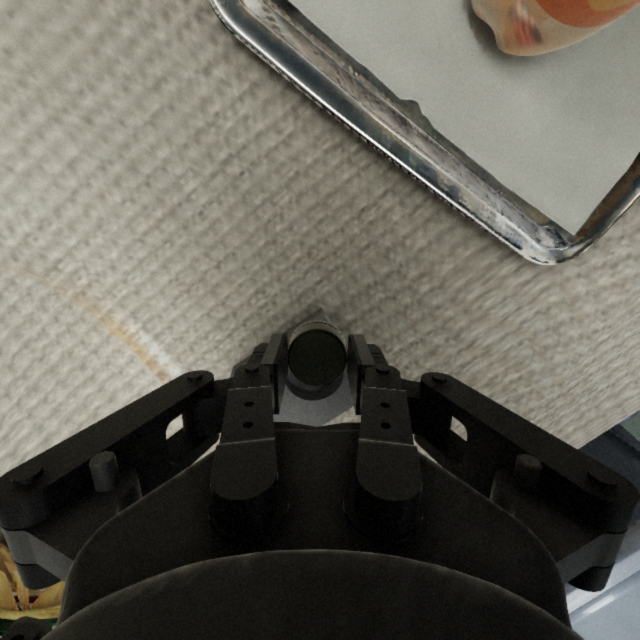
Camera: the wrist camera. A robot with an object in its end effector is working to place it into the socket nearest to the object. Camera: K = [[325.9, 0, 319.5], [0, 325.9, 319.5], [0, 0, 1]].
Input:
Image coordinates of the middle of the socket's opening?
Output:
x=314, y=374
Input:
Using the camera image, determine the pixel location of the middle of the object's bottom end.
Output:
x=317, y=347
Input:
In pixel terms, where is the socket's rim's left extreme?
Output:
x=285, y=381
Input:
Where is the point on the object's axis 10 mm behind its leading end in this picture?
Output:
x=317, y=353
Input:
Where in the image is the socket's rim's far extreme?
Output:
x=319, y=399
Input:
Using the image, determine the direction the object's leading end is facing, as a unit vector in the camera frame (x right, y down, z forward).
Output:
[0.00, -0.23, 0.97]
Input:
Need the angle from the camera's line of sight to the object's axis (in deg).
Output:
18
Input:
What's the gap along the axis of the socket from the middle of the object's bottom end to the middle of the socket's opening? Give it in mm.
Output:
9 mm
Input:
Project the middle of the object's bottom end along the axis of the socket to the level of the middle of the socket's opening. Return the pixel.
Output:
x=315, y=341
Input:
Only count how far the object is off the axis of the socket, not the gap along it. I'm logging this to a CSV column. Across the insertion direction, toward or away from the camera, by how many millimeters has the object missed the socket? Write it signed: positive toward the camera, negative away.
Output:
22
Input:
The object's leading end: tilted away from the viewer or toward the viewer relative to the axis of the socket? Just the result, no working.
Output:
Away
